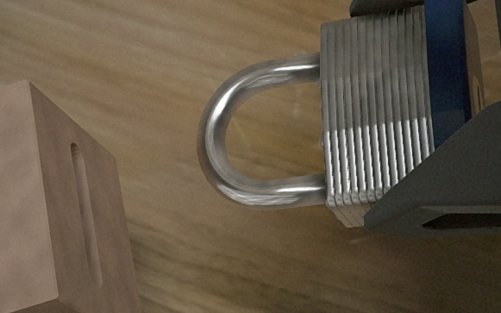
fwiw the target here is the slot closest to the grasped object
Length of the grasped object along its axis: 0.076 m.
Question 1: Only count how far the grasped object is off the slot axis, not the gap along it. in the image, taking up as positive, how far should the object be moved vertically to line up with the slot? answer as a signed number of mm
-8.4 mm
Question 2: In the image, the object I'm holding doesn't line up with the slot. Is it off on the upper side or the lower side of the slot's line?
upper
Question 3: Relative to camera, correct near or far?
Near
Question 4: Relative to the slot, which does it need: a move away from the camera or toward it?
toward
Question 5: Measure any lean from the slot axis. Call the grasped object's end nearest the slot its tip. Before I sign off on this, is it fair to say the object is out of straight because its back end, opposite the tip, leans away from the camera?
No
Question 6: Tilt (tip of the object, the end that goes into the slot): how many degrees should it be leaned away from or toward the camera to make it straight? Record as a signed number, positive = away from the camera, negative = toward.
-6.3°
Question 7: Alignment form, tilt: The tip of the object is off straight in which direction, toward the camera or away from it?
The tip is off straight by 6.3° away from the camera.
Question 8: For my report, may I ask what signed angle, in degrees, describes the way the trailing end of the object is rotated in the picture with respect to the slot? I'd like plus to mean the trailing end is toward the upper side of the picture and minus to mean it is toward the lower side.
-9.4°
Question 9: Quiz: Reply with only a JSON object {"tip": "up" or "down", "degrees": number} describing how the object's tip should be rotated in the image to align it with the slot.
{"tip": "down", "degrees": 9.4}
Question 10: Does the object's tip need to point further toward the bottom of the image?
Yes
